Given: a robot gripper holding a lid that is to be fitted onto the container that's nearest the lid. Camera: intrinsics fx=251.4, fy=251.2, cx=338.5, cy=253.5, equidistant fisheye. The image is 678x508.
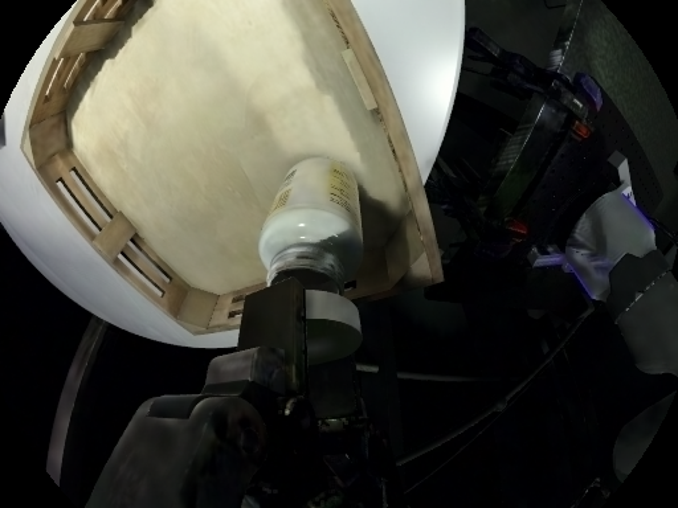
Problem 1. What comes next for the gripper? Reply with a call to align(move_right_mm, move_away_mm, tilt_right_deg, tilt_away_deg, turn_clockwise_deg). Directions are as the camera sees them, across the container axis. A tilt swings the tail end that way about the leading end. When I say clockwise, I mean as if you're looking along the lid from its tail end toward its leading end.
align(-3.4, 5.5, -7, 1, 0)
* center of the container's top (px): x=304, y=293
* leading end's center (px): x=308, y=320
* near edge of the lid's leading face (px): x=313, y=289
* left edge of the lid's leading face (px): x=258, y=318
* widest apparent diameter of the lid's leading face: 100 px
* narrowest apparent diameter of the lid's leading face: 53 px
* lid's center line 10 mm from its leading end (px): x=309, y=343
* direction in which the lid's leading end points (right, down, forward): [-0.11, -0.68, 0.72]
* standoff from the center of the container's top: 17.6 mm
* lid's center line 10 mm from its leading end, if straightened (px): x=306, y=343
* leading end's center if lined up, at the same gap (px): x=299, y=326
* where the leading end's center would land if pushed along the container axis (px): x=312, y=286
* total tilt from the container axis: 7°
